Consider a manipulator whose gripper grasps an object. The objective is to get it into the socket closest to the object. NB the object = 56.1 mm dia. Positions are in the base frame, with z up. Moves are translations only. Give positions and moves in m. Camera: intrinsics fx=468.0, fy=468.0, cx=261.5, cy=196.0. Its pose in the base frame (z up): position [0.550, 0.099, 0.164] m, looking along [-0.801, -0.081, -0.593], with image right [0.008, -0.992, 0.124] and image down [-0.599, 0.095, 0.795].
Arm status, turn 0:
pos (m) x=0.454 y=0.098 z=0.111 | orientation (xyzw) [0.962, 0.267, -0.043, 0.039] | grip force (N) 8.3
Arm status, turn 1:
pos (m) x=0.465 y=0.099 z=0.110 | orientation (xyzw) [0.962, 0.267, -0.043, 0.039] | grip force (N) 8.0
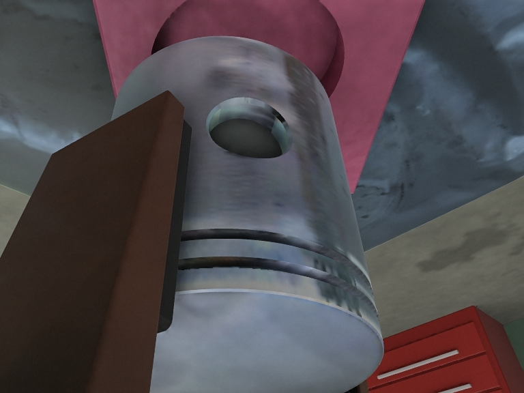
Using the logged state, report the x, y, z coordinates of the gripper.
x=0.465 y=0.099 z=0.110

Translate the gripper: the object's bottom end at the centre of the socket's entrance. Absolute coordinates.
x=0.464 y=0.090 z=0.085

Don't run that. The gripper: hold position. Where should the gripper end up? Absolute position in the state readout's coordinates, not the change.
x=0.465 y=0.099 z=0.110

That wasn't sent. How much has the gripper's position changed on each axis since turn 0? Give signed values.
x=0.011 y=0.001 z=-0.001
